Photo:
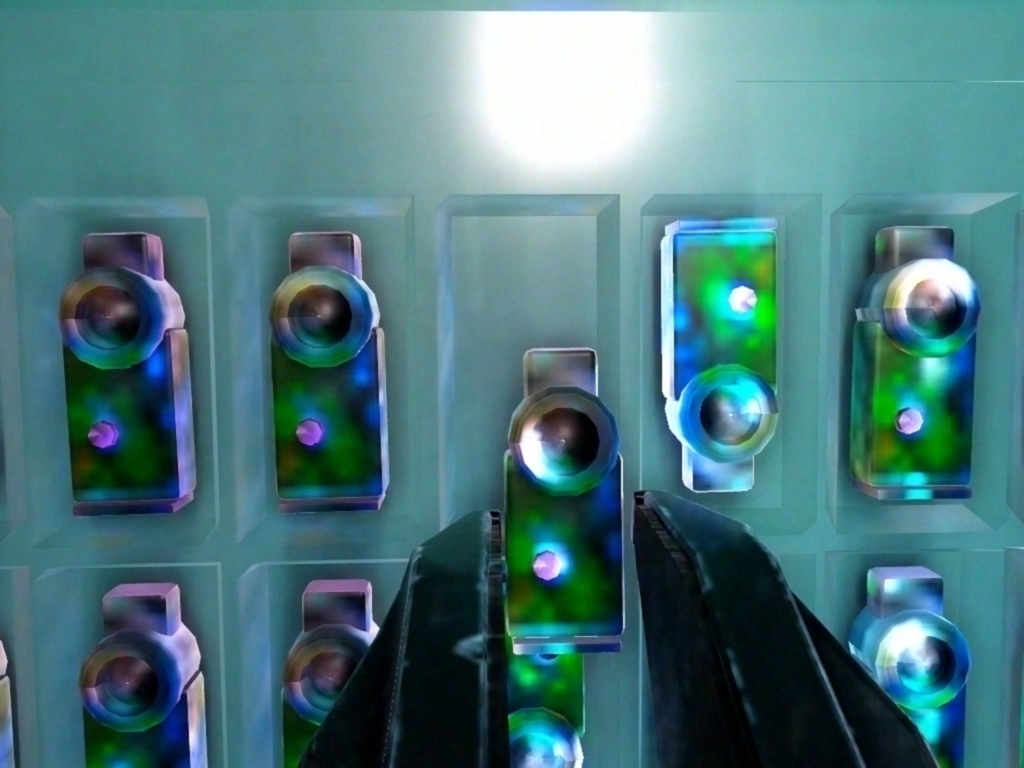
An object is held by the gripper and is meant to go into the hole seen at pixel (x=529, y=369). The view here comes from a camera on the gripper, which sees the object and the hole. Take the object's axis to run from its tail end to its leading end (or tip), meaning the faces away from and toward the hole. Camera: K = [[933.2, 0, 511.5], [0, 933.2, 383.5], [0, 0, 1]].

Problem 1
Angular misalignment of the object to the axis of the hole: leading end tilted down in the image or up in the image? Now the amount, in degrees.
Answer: down, 3 degrees

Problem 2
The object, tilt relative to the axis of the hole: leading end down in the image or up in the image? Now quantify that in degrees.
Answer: down, 3 degrees

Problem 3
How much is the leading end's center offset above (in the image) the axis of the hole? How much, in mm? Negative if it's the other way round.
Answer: -14

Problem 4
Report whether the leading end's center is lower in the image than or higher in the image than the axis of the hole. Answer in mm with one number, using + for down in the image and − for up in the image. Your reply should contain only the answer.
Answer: 14

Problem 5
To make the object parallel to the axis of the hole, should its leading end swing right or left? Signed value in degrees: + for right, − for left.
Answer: -1

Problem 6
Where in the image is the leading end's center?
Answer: x=560, y=490

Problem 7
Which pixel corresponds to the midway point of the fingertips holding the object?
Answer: x=561, y=511

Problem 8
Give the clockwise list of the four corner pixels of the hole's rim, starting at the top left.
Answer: x=434, y=194, x=620, y=193, x=620, y=538, x=439, y=541

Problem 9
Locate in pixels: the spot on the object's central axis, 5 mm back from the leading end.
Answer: x=563, y=497

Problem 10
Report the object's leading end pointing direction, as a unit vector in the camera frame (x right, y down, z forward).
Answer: [-0.02, -0.03, 1.00]

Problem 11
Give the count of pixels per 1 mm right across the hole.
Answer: 8.5

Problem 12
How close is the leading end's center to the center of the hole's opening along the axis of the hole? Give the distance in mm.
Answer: Hard to tell when looking along the axis: roughly 0 to 11 mm. A look from the side would settle it.

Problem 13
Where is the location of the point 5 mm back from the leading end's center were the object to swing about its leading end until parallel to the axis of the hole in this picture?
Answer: x=564, y=499

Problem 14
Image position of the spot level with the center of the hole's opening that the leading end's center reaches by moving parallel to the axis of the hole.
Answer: x=557, y=486

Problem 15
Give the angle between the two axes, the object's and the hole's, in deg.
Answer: 3 degrees
